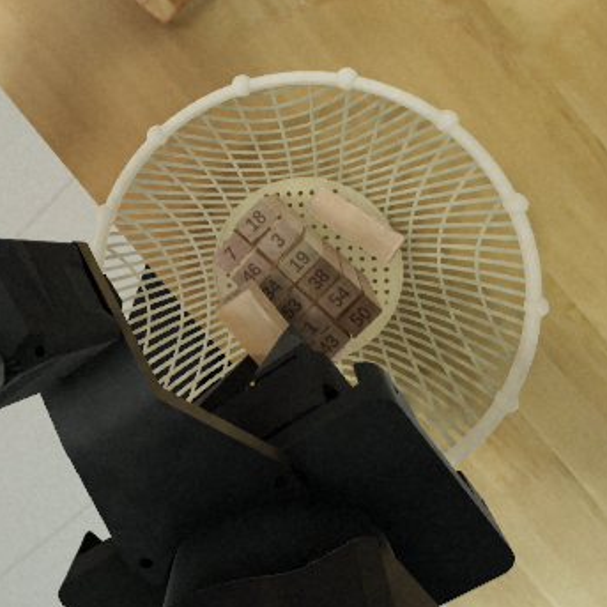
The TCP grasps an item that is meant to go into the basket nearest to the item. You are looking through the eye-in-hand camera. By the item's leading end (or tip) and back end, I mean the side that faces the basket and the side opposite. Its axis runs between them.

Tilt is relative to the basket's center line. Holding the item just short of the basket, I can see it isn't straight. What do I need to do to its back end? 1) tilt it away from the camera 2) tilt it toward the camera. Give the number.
2

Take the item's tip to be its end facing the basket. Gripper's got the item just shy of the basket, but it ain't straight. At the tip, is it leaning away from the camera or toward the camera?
Toward

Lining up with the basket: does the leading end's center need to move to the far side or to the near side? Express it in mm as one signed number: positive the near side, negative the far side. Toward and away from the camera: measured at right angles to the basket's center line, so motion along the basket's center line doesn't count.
+17.3

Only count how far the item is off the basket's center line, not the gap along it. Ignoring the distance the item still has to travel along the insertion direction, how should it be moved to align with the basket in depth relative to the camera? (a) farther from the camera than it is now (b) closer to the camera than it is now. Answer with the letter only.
b

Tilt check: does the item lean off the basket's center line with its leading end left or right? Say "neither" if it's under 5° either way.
left

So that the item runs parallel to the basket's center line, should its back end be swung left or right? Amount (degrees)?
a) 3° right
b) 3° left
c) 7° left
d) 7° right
c
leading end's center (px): [273, 336]
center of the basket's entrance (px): [299, 305]
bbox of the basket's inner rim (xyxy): [97, 80, 533, 502]
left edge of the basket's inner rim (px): [98, 252]
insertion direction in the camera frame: [0.12, -0.12, 0.99]
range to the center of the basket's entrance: 20.1 cm

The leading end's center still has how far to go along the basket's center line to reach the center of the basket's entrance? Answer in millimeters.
Can't tell exactly at this size: about 3 to 25 mm. A closer look would settle it.
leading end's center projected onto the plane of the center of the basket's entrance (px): [275, 330]
